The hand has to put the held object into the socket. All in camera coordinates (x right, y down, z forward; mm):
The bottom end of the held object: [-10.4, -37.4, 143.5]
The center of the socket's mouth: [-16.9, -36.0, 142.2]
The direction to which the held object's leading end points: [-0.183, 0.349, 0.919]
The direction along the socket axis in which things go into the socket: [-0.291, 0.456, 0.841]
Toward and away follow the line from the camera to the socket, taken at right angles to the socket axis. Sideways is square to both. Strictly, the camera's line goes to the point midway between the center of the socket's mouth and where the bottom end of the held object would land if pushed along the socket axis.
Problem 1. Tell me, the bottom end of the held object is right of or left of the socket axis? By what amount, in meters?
0.006 m right

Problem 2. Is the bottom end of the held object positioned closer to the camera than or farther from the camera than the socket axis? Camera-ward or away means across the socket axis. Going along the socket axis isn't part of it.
farther

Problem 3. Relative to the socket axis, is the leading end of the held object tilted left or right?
right

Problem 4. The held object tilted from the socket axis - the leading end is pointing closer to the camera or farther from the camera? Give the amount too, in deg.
9° farther
